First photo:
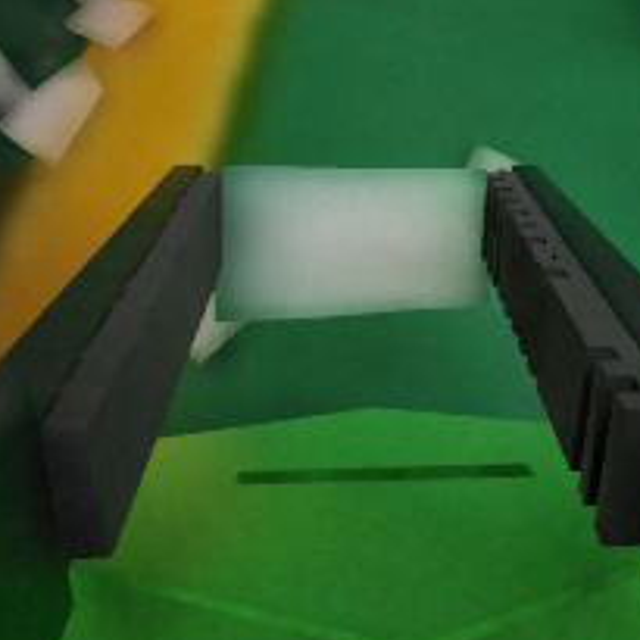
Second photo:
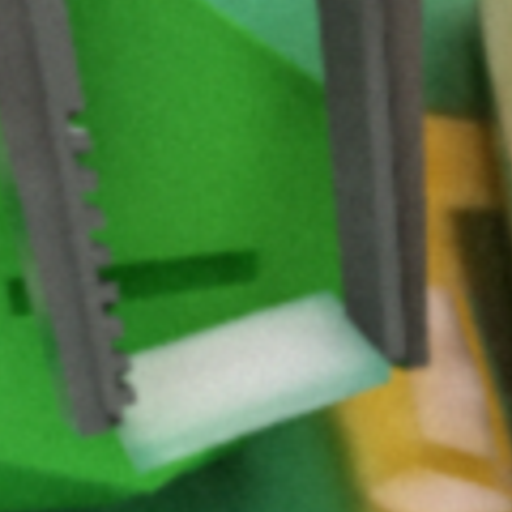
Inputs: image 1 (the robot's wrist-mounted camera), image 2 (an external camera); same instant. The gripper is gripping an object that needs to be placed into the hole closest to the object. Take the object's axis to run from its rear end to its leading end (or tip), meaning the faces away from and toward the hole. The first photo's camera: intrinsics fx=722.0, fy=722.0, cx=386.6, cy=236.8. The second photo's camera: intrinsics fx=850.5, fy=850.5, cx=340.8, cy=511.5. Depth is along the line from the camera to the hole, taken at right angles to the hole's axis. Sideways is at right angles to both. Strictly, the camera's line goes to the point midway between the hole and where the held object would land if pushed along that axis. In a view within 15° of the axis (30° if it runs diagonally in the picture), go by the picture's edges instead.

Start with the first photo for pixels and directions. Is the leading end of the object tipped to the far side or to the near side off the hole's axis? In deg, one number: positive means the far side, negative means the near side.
-1
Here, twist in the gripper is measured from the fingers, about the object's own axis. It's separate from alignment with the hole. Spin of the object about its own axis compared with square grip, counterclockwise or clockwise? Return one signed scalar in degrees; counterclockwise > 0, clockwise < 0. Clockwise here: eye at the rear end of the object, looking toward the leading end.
9
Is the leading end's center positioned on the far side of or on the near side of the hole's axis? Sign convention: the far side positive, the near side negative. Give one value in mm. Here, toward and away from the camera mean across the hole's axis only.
-2.0
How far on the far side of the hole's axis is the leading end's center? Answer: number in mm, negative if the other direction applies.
-2.0
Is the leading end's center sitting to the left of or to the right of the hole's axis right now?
left
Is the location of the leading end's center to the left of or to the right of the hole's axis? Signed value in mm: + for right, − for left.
-3.7
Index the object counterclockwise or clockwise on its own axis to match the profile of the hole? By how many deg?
clockwise, 9 degrees
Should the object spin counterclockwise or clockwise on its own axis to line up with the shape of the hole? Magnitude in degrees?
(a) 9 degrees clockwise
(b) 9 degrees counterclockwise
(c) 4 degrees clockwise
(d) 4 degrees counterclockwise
a
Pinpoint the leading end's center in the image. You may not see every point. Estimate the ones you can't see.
x=356, y=317
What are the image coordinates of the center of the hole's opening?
x=384, y=473
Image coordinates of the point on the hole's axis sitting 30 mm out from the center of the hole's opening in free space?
x=381, y=258
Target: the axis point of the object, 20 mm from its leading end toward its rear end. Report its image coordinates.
x=353, y=172
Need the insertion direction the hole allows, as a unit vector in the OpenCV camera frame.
[0.01, 1.00, -0.03]
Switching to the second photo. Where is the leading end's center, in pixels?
x=214, y=334
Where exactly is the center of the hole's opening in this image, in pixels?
x=141, y=280
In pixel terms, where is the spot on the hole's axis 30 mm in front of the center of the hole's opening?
x=210, y=379
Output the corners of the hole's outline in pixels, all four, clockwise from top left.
x=5, y=278, x=259, y=247, x=257, y=282, x=11, y=317
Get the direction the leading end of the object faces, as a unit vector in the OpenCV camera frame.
[-0.47, -0.65, 0.60]
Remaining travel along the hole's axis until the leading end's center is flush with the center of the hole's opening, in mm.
21.9 mm
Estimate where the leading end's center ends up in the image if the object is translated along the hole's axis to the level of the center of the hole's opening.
x=163, y=266
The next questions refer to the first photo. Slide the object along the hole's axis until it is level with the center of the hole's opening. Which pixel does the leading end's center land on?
x=357, y=478
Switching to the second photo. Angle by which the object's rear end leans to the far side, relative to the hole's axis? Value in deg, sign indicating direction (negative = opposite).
1
